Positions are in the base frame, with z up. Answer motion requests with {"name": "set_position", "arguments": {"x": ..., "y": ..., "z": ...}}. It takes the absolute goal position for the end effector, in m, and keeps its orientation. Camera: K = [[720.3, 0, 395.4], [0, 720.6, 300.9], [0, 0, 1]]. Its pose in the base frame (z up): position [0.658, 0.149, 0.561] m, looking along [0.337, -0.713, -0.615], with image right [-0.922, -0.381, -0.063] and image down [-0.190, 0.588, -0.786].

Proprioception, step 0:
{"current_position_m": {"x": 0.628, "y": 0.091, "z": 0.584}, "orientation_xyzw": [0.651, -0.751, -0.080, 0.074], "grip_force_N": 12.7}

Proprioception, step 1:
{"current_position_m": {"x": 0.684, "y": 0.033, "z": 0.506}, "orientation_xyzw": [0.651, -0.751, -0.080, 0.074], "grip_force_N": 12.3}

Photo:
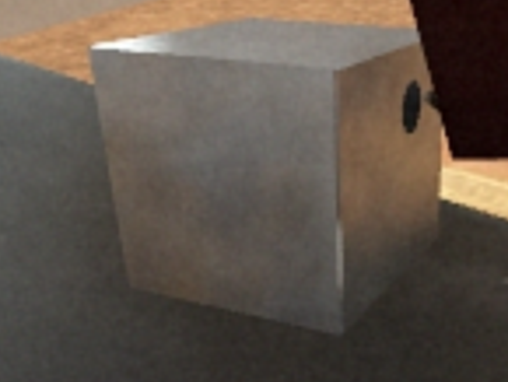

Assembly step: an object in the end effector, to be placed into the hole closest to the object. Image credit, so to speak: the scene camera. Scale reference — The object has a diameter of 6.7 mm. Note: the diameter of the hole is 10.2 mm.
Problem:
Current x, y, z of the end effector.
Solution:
{"x": 0.684, "y": 0.033, "z": 0.506}
